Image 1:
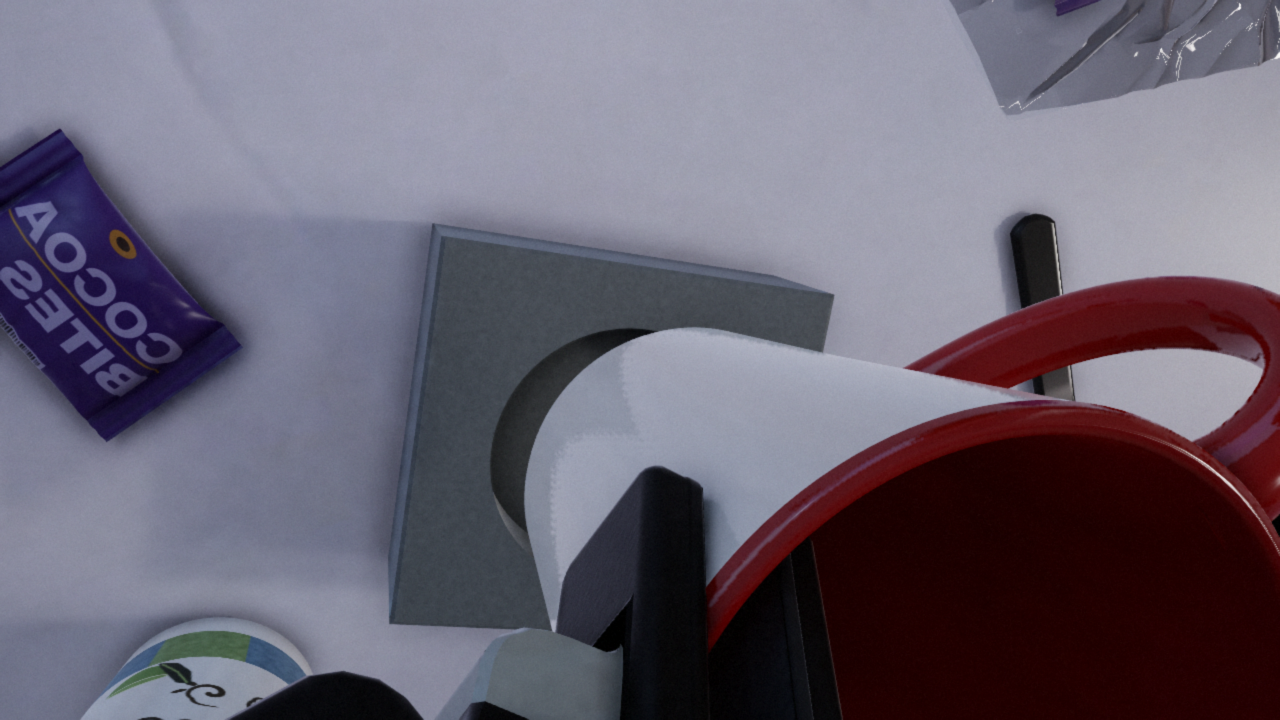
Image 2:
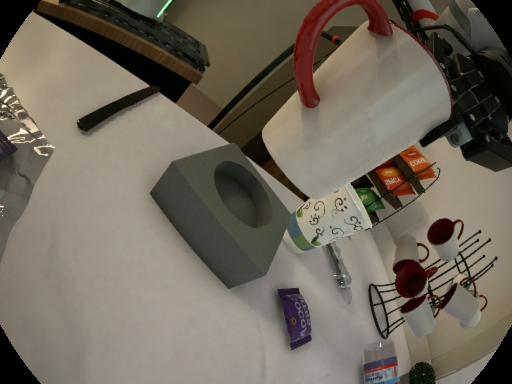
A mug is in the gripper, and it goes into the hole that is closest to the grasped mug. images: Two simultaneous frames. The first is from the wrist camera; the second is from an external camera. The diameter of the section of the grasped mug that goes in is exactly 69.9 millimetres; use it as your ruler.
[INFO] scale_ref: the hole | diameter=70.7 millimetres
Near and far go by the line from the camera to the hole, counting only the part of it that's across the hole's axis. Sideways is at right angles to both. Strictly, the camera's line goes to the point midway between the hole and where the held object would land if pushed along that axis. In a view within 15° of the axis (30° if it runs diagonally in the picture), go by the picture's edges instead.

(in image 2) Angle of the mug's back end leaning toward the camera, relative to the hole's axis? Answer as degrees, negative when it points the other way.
+1
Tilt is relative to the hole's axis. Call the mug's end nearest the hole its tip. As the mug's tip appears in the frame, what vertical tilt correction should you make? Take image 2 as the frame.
Tip tilted up
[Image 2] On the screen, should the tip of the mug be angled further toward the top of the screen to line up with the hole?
Yes
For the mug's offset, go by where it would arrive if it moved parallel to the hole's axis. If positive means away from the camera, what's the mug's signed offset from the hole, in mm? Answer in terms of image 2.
-11.6 mm
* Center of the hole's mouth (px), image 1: (624, 459)
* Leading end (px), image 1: (678, 481)
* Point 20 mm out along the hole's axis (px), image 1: (643, 483)
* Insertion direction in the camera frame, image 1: [-0.25, -0.20, 0.95]
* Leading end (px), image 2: (293, 162)
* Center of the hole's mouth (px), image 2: (245, 192)
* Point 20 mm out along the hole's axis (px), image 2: (262, 180)
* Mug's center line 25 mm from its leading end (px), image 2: (320, 141)
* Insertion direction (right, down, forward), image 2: [-0.71, 0.52, 0.47]
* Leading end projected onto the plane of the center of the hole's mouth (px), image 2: (242, 200)
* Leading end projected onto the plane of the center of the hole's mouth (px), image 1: (619, 415)
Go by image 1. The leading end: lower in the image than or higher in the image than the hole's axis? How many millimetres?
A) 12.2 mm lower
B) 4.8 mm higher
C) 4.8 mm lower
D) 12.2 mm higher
D
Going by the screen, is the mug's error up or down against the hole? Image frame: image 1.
The error is up on the screen.
